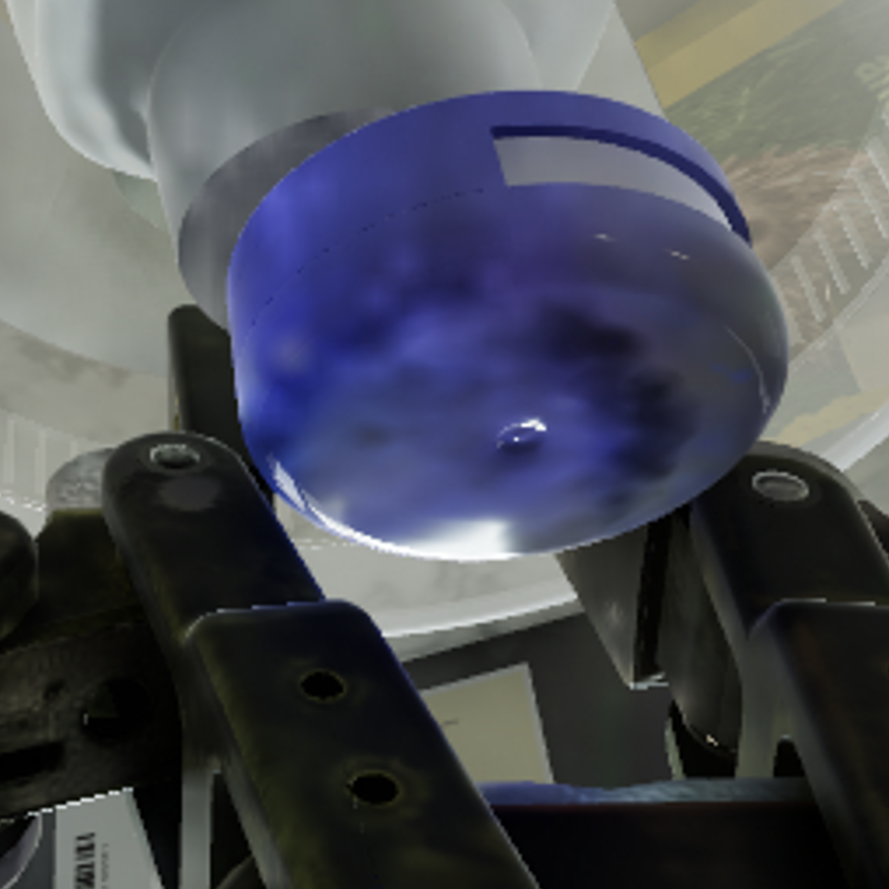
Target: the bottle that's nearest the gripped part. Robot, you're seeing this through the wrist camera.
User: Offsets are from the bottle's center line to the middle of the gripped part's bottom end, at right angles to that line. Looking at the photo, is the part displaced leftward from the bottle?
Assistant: No
